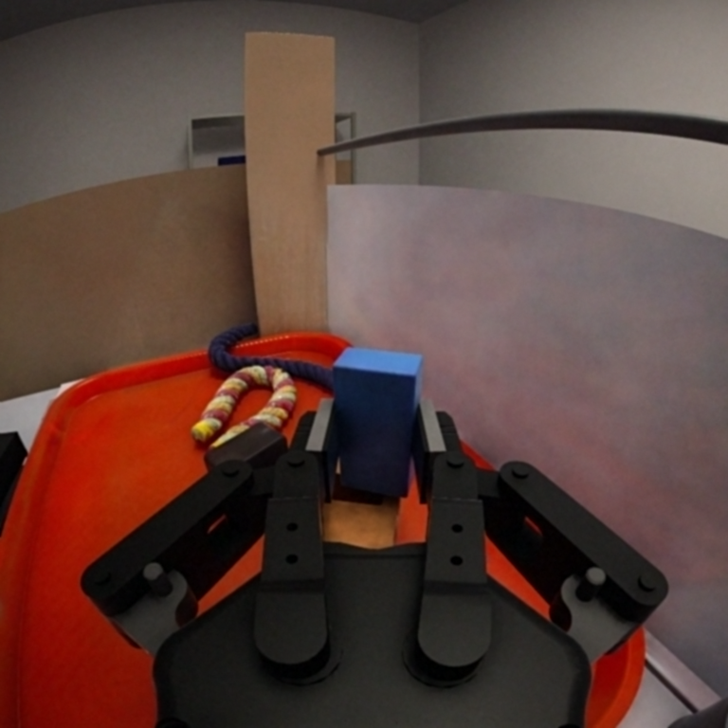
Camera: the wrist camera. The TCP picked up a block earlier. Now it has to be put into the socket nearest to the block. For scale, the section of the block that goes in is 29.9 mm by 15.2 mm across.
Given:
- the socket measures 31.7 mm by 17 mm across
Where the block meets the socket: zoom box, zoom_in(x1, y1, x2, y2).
zoom_in(240, 330, 490, 580)
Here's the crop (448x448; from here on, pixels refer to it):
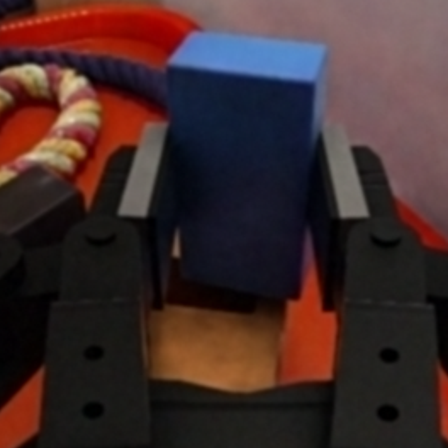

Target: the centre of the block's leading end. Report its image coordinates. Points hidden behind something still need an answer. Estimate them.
[247, 270]

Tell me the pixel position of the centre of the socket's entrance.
[197, 282]

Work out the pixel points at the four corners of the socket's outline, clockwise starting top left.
[144, 252], [263, 266], [255, 314], [127, 298]

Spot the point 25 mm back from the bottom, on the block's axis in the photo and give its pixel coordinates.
[247, 193]

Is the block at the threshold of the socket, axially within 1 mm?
No

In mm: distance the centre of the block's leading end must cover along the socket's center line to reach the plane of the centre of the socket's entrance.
4.9 mm

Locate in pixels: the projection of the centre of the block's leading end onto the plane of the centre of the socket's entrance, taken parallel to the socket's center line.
[247, 284]

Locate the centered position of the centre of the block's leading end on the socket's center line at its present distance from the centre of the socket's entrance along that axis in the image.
[196, 269]

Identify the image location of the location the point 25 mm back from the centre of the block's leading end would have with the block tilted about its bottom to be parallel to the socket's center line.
[250, 191]

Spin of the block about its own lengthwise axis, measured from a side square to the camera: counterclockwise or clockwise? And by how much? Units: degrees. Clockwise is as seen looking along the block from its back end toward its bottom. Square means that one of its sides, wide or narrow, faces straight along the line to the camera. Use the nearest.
16 deg clockwise

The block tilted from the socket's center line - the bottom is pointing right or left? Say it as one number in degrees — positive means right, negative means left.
+1

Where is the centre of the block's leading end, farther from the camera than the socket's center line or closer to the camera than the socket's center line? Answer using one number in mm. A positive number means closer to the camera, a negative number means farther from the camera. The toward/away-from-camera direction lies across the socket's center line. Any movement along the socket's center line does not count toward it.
+0.6

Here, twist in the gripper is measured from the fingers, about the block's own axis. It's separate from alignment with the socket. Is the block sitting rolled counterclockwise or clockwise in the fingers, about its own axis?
Clockwise

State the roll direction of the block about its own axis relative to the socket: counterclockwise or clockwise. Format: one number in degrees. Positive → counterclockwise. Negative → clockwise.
-8

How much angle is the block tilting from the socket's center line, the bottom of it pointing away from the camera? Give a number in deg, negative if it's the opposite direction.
+1

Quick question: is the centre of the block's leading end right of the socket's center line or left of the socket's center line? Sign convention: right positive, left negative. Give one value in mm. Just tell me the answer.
+12.6

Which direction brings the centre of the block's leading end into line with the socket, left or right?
Left
